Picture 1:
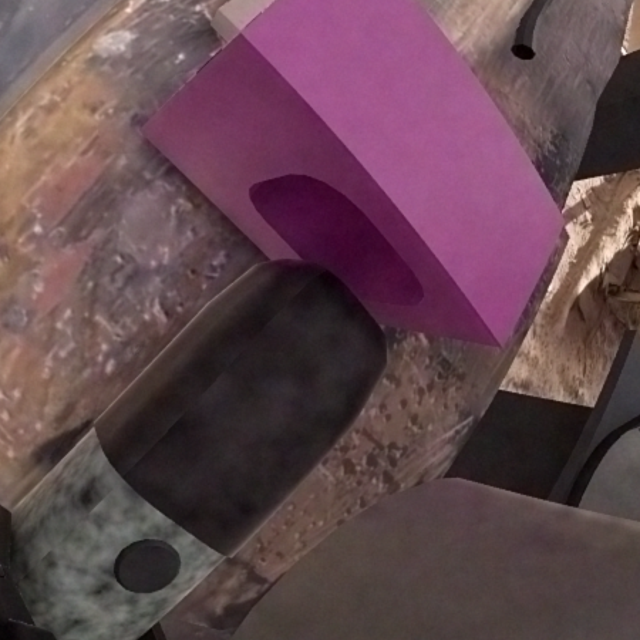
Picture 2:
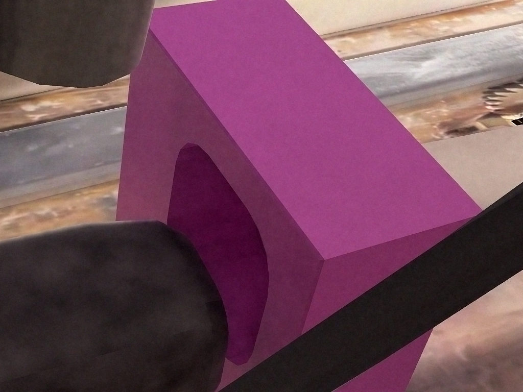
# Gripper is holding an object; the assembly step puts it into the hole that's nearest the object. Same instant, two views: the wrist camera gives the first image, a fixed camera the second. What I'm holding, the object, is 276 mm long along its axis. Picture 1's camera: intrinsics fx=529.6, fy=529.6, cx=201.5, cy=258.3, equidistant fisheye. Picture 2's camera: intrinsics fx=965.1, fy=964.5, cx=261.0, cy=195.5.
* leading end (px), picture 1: (331, 301)
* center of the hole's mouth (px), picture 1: (332, 244)
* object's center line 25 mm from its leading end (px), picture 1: (284, 355)
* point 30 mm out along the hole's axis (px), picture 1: (279, 313)
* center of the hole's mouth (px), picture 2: (212, 254)
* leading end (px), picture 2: (196, 310)
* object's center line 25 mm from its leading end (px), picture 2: (117, 331)
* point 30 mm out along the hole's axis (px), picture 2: (124, 278)
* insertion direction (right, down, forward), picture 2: [0.86, -0.21, 0.46]
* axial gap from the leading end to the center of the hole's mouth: 12.8 mm
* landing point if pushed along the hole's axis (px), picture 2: (233, 299)
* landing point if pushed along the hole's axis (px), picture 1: (351, 274)

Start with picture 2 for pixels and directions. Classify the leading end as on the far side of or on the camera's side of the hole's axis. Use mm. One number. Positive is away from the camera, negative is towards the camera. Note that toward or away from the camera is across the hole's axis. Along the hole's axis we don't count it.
-5.6

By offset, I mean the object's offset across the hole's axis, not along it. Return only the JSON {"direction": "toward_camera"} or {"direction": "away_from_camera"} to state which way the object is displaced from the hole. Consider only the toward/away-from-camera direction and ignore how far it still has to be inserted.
{"direction": "toward_camera"}

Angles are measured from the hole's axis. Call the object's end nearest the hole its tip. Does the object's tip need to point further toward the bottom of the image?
No

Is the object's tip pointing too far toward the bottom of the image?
Yes

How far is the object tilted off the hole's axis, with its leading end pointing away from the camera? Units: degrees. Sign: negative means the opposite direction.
-3

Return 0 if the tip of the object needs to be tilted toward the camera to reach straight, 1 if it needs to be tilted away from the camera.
1
